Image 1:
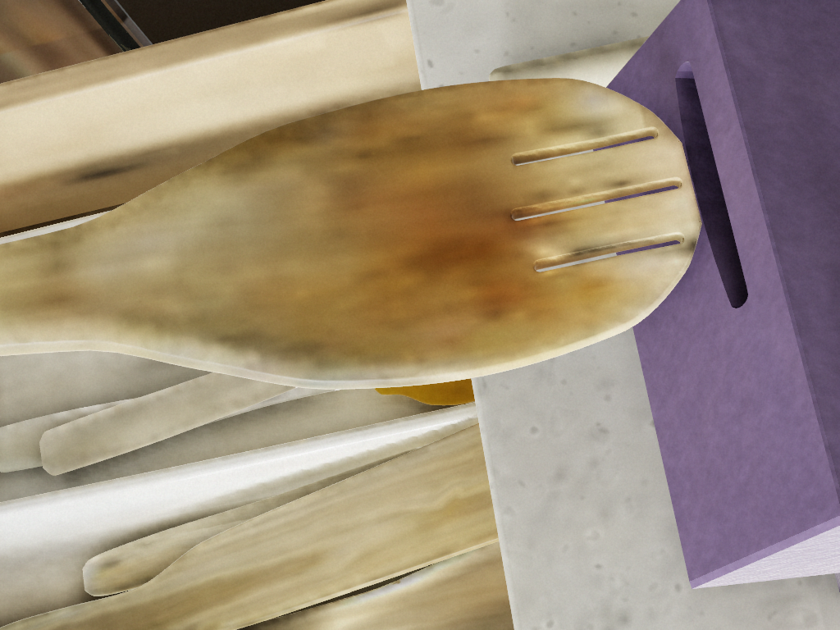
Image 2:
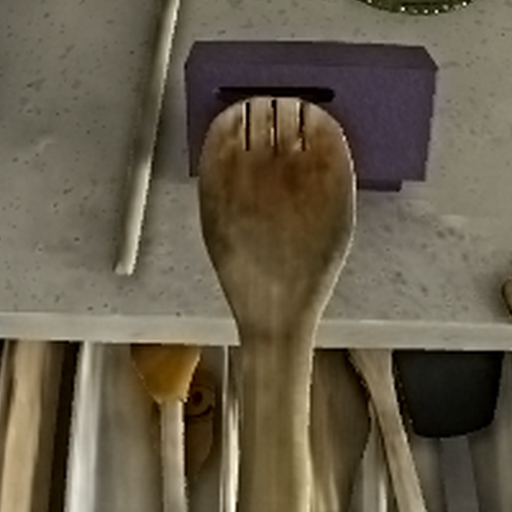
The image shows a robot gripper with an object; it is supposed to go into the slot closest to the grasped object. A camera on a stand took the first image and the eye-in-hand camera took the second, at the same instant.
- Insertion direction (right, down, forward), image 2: [-0.01, -0.60, 0.80]
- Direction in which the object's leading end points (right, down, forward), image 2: [-0.01, -0.85, 0.52]
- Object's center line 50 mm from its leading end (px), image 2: (272, 194)
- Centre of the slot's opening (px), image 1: (707, 184)
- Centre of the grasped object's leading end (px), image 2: (274, 98)
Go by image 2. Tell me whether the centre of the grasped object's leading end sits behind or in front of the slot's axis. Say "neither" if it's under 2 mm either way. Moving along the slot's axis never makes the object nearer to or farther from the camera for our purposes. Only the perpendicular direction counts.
neither
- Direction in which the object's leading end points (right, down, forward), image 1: [0.99, -0.17, 0.01]
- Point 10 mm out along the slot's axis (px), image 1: (657, 184)
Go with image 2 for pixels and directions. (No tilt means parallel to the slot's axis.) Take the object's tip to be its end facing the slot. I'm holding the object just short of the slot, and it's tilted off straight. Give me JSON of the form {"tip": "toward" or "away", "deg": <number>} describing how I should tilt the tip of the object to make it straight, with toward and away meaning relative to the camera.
{"tip": "away", "deg": 22}
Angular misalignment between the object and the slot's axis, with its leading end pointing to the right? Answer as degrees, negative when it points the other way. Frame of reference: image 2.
-1
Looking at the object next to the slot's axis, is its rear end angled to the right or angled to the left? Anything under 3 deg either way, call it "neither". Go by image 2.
neither
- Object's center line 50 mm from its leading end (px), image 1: (410, 231)
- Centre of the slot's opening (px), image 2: (274, 96)
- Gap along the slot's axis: 3 mm
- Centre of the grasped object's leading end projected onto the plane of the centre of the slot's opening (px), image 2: (274, 96)
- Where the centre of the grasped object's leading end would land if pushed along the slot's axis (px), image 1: (707, 184)
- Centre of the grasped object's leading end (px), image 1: (691, 184)
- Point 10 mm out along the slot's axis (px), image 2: (274, 105)
